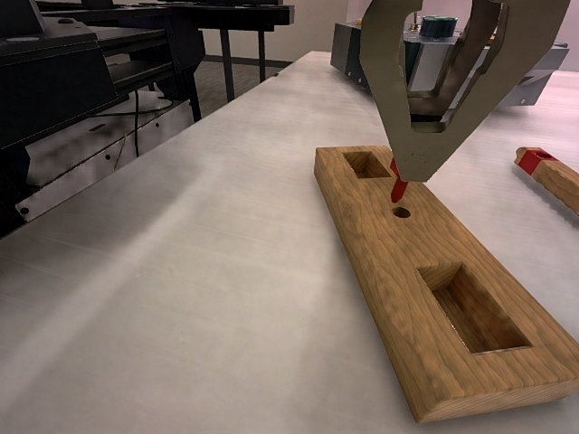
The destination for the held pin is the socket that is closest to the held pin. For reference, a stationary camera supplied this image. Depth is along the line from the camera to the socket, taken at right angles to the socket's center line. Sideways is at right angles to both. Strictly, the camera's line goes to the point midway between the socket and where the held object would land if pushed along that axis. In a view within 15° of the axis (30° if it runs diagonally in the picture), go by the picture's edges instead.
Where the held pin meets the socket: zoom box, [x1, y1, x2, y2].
[340, 160, 440, 260]
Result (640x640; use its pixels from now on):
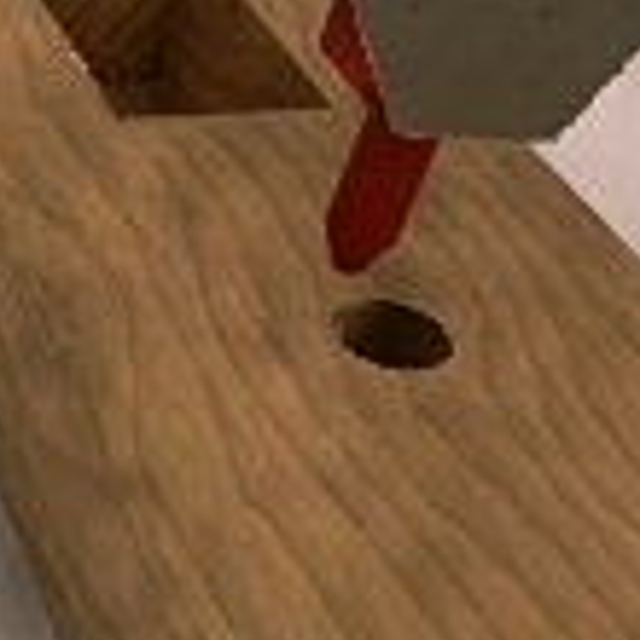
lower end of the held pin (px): [345, 266]
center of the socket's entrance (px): [391, 334]
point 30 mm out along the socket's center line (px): [493, 51]
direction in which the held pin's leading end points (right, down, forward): [-0.04, 0.72, 0.69]
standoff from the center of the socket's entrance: 3.9 mm
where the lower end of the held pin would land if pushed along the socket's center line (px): [335, 299]
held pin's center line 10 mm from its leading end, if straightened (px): [375, 178]

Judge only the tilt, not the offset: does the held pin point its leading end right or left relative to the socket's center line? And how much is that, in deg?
3° left

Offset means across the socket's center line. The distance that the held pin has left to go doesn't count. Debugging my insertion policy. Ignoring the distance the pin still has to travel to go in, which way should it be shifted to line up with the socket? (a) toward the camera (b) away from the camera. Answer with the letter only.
a

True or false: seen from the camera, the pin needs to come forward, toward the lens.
True

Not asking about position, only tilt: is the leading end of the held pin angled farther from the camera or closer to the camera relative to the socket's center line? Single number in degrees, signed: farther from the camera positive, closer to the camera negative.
4
